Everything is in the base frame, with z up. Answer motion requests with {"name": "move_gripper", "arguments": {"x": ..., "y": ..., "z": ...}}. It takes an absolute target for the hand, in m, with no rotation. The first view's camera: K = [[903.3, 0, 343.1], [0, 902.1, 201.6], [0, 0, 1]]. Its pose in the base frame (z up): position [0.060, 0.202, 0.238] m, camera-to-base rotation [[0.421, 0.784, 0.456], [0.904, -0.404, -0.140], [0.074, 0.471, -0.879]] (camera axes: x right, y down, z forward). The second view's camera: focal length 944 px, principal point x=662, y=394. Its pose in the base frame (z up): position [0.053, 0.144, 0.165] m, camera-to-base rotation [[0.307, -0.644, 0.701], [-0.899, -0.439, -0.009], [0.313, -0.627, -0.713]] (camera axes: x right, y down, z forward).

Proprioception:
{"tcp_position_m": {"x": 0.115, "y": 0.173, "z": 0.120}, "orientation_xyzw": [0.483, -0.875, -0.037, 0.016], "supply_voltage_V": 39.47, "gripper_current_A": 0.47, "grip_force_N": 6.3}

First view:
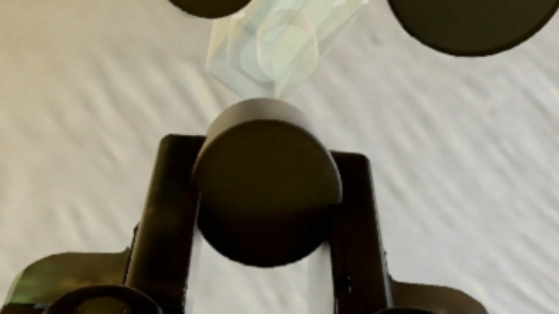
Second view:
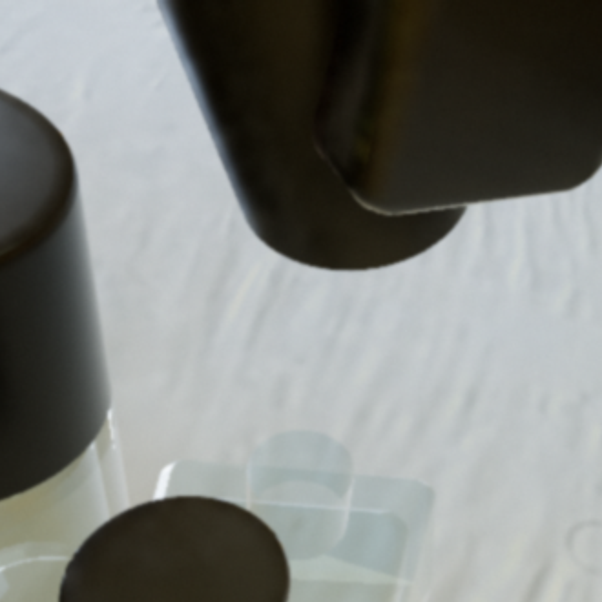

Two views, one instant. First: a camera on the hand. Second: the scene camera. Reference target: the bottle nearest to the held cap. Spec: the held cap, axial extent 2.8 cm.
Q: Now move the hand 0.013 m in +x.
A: {"name": "move_gripper", "arguments": {"x": 0.128, "y": 0.173, "z": 0.120}}
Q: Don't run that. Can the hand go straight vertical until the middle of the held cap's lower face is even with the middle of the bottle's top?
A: {"name": "move_gripper", "arguments": {"x": 0.115, "y": 0.173, "z": 0.071}}
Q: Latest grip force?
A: 6.3 N
